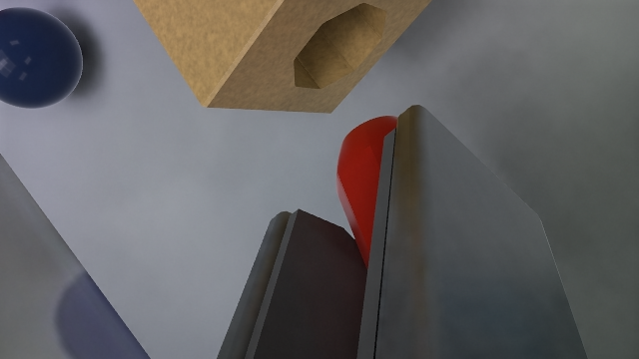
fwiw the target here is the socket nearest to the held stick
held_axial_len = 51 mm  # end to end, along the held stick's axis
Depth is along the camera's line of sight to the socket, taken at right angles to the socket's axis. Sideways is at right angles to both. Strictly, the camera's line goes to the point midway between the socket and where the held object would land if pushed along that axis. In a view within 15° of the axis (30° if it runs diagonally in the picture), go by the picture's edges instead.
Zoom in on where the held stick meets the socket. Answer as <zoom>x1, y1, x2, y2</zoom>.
<zoom>230, 0, 520, 290</zoom>
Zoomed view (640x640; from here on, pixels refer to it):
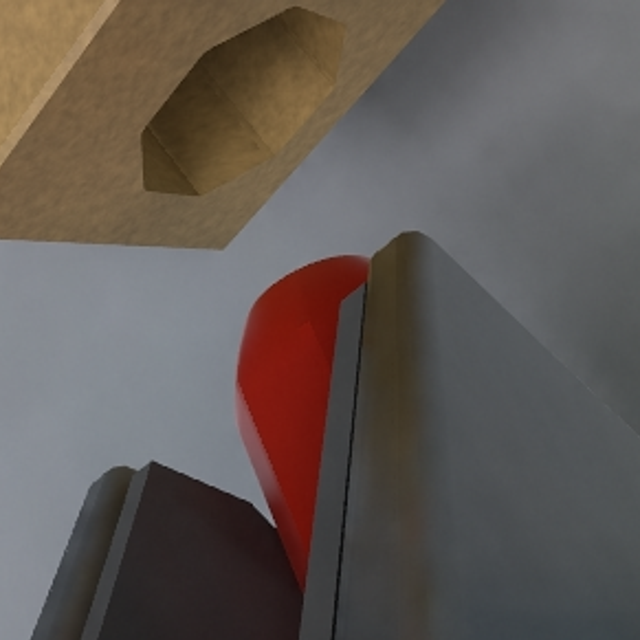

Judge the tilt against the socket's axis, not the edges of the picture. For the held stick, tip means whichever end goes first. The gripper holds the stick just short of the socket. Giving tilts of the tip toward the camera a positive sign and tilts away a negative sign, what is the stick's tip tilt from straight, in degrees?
-10°

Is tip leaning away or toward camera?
away

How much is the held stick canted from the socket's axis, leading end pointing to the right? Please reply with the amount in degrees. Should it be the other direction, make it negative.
11

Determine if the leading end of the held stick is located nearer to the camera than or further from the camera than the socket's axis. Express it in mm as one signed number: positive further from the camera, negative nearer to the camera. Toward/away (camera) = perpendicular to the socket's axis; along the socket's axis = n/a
2.4
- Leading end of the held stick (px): [314, 298]
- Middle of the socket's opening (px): [243, 108]
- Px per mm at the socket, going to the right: 13.3
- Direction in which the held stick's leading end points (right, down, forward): [-0.32, -0.84, 0.44]
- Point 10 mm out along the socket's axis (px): [319, 203]
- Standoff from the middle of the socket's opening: 14.8 mm
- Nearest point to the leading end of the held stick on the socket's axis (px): [357, 251]
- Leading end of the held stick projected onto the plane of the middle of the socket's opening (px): [206, 158]
